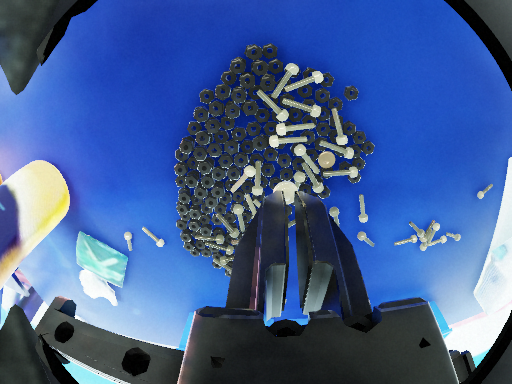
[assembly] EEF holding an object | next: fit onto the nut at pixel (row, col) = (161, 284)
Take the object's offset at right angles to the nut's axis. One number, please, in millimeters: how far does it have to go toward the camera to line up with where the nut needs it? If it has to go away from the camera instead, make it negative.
+5.0 mm
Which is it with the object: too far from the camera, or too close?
Too far from the camera, 5.0 mm.
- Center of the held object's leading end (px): [285, 192]
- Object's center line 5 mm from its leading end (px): [286, 197]
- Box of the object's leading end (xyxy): [273, 181, 297, 202]
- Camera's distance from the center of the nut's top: 13.4 cm
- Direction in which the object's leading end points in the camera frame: [0.05, -0.46, 0.89]
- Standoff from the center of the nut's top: 26.3 mm
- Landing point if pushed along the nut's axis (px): [282, 170]
